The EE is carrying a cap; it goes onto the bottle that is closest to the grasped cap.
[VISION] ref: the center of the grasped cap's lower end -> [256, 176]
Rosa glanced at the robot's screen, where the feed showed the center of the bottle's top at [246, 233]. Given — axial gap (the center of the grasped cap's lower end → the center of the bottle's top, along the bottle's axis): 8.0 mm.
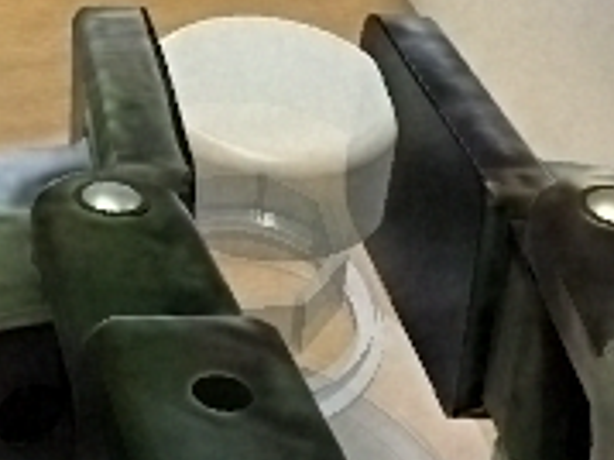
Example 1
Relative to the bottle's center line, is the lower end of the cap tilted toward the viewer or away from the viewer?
toward
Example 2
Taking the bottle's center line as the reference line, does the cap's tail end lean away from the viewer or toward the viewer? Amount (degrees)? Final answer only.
9 deg away
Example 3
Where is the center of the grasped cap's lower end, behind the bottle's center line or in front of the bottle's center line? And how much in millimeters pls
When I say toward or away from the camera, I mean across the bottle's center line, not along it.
0.3 mm behind
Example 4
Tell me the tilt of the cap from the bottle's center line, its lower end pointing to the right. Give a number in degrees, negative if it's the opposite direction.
-2
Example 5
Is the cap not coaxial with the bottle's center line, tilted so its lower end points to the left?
yes
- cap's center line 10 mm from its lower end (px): [267, 92]
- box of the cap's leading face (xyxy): [127, 101, 388, 262]
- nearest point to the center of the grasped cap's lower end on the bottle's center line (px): [251, 177]
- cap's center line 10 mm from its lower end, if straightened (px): [262, 102]
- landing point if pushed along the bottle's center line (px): [251, 231]
